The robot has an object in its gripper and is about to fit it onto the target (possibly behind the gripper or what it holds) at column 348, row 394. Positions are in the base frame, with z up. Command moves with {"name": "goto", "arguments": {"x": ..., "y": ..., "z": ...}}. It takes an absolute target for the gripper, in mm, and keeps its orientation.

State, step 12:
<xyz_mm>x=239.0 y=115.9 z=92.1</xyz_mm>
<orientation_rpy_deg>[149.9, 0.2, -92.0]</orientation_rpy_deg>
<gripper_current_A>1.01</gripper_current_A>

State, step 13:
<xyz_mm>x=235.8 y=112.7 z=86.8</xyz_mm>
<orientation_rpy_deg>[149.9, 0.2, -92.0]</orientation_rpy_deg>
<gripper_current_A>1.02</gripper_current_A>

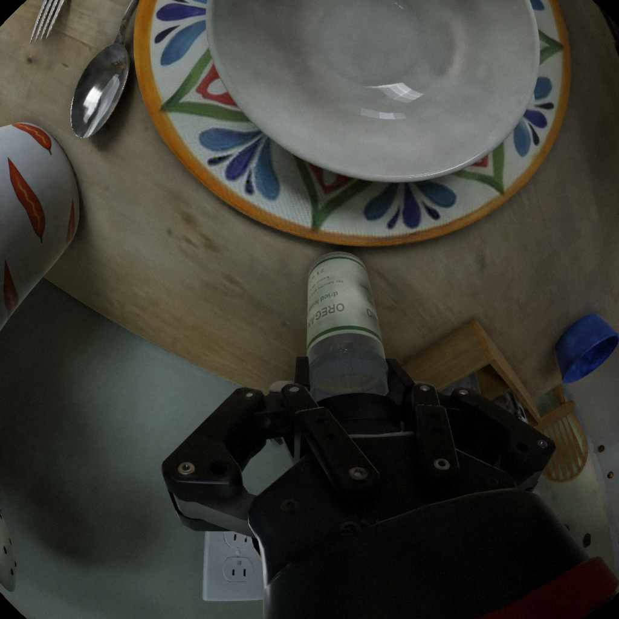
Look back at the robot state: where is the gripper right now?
x=235.8 y=112.7 z=86.8

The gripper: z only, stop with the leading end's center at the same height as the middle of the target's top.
{"name": "goto", "arguments": {"x": 235.8, "y": 112.7, "z": 75.1}}

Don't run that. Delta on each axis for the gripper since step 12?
x=-3.2 y=-3.2 z=-5.3

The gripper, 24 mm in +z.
{"name": "goto", "arguments": {"x": 235.8, "y": 112.7, "z": 110.8}}
